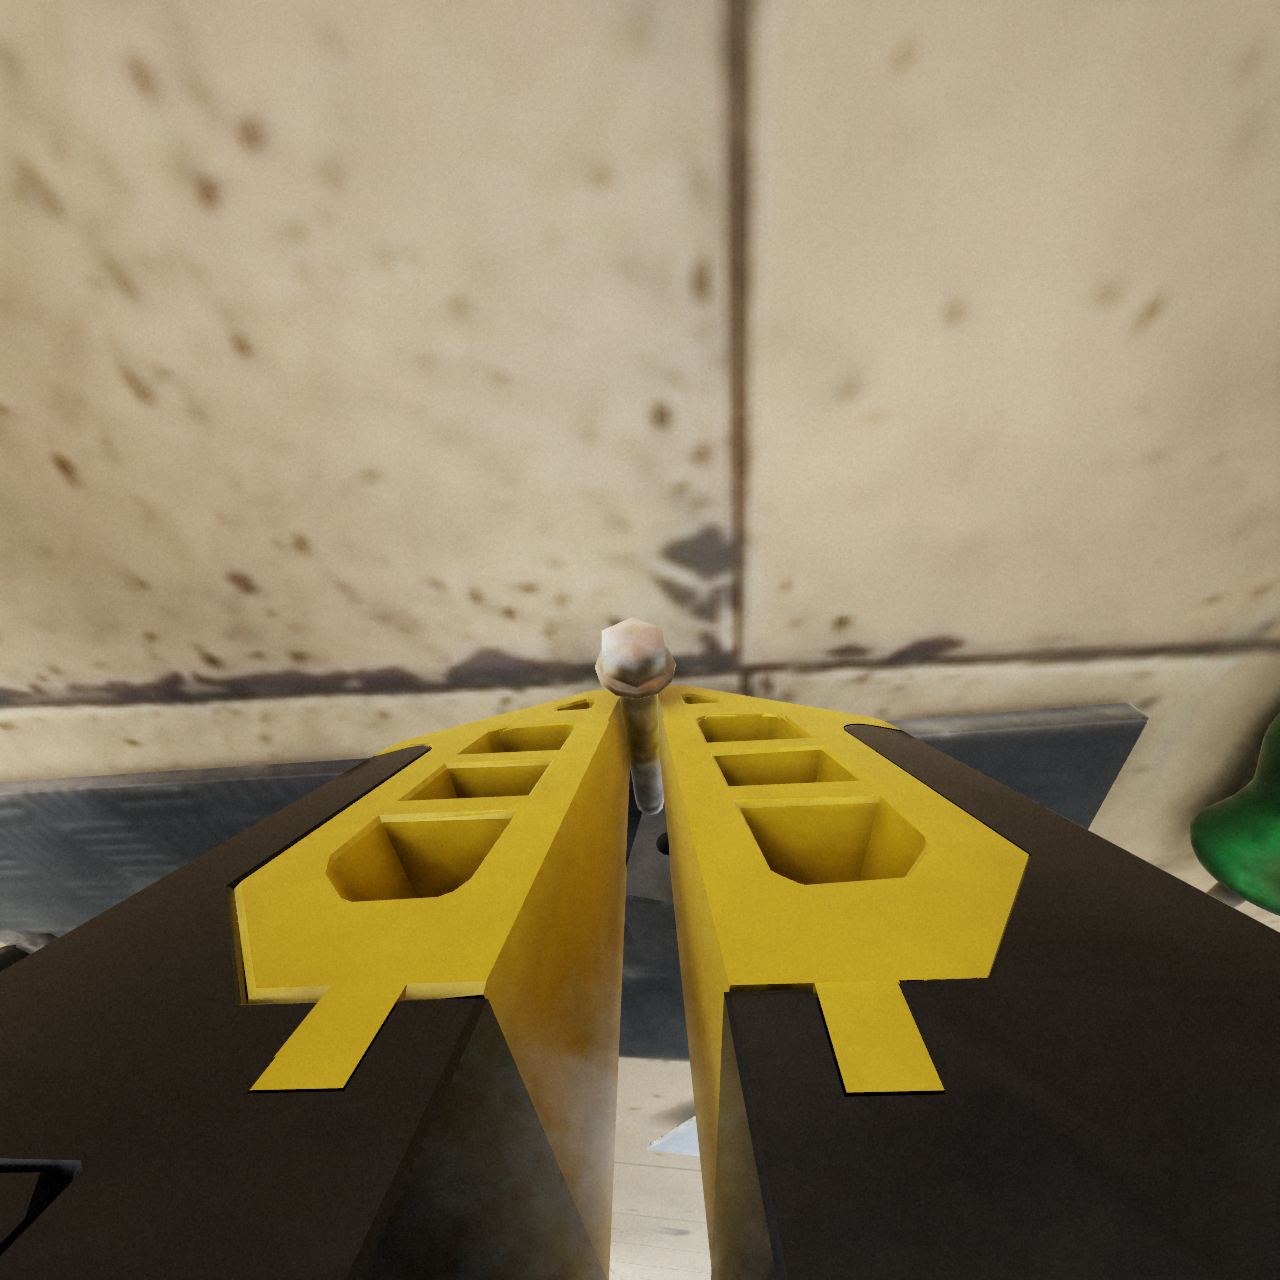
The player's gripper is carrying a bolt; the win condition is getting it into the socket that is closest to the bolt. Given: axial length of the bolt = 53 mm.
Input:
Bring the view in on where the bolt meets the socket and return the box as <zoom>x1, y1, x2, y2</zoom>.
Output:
<zoom>490, 680, 750, 940</zoom>
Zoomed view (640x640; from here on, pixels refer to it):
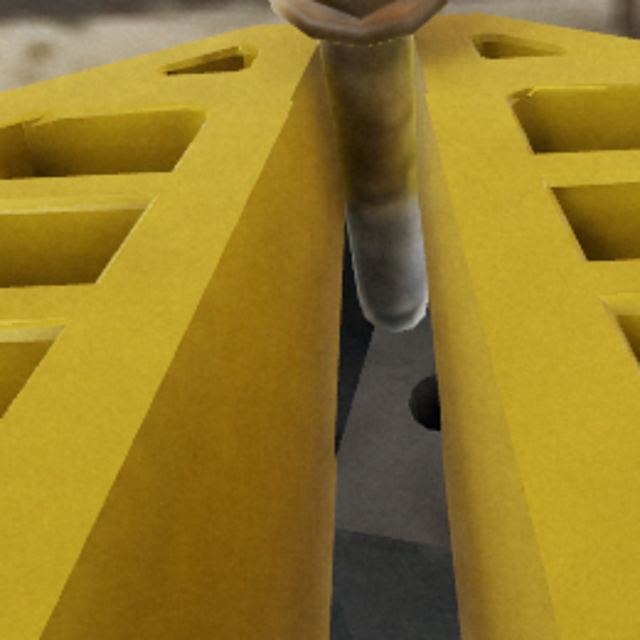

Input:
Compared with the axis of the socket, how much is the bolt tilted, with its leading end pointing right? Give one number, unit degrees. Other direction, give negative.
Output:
-3

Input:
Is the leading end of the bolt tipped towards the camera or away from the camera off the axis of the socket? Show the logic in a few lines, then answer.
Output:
If it were straight, the bolt would be seen about 39° from end-on
It's seen about 23° from end-on
Its tail end leans 39 - 23 = 16° towards the camera, so its leading end points away from the camera
Answer: away

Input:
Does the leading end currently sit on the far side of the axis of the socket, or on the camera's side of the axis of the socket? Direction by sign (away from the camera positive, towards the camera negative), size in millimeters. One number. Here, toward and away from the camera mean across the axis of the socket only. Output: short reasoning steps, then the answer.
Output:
Leading end at (393, 299), socket at (442, 401)
Gap along the axis ≈ 19.6 mm
Pushed straight in, it lands at (424, 429)
Its miss has a component of 22.6 px towards the camera
Scale that way ≈ 9.09 px/mm
Offset = 22.6 / 9.09 = 2.5 mm
Answer: -2.5

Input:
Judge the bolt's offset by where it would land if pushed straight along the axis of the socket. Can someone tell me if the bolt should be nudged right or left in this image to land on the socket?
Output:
It should be nudged right.

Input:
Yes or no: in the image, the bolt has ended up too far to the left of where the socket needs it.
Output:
Yes
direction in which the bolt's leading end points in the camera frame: [0.06, 0.68, 0.73]
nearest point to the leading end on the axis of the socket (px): (414, 272)
